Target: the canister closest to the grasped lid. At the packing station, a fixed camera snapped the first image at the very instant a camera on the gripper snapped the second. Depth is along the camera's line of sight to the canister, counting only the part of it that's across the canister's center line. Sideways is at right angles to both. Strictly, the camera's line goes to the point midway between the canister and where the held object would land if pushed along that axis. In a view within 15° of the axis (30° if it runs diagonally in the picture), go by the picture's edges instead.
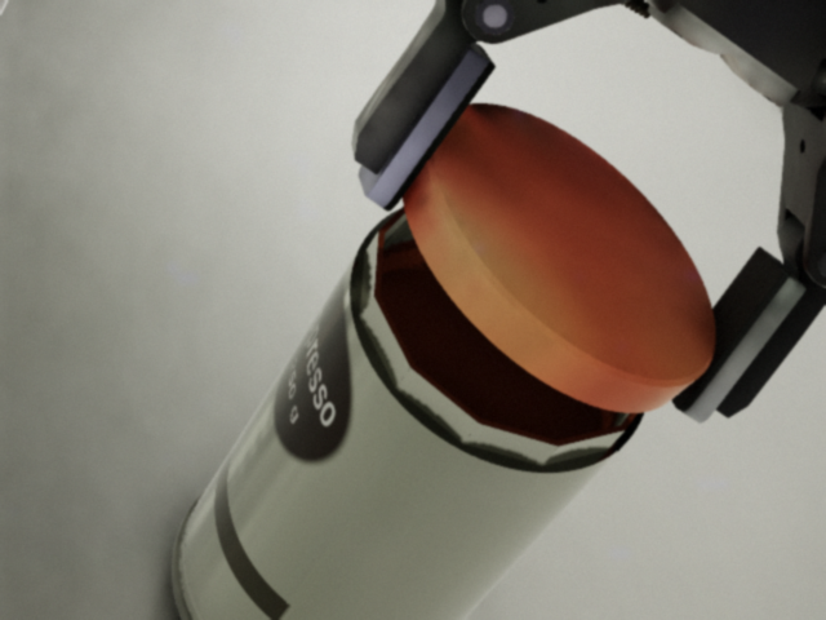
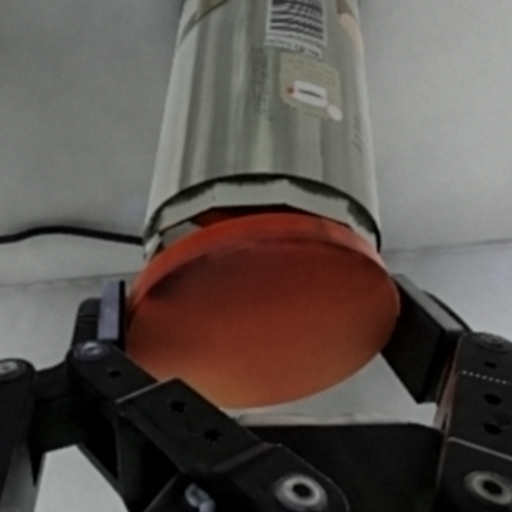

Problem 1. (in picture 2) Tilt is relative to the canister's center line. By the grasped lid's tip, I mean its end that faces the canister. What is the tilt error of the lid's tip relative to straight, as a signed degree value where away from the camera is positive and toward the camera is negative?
+11°
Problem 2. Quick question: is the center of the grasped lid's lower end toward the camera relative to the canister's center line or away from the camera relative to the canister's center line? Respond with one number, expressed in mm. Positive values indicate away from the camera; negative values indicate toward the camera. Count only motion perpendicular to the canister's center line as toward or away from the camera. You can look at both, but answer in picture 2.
-1
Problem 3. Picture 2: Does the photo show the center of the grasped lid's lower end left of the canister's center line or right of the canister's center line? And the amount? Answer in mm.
0 mm
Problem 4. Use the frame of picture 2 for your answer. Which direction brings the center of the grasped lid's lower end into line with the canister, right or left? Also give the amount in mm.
0 mm
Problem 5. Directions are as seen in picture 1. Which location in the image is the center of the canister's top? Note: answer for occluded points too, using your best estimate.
(520, 307)
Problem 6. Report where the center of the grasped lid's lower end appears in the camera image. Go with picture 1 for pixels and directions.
(547, 268)
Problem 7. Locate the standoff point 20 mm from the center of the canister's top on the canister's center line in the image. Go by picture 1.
(562, 252)
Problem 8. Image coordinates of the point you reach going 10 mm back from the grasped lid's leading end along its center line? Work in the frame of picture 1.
(577, 238)
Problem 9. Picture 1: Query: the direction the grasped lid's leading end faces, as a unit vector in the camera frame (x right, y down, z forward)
[-0.58, 0.62, 0.53]
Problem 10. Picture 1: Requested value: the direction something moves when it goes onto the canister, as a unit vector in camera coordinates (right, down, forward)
[-0.39, 0.57, 0.72]
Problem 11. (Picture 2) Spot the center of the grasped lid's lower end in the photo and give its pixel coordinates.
(252, 313)
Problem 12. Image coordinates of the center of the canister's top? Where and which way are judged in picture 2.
(254, 276)
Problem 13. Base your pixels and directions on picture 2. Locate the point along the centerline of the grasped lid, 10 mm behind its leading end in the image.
(258, 340)
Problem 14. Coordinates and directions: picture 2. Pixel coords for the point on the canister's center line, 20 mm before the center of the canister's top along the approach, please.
(252, 334)
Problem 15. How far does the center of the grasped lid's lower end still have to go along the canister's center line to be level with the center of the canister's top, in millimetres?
14 mm
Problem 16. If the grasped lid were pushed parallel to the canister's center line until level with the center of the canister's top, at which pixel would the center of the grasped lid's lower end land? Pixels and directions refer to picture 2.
(254, 275)
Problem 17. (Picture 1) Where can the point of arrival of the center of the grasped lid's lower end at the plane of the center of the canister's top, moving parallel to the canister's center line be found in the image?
(519, 304)
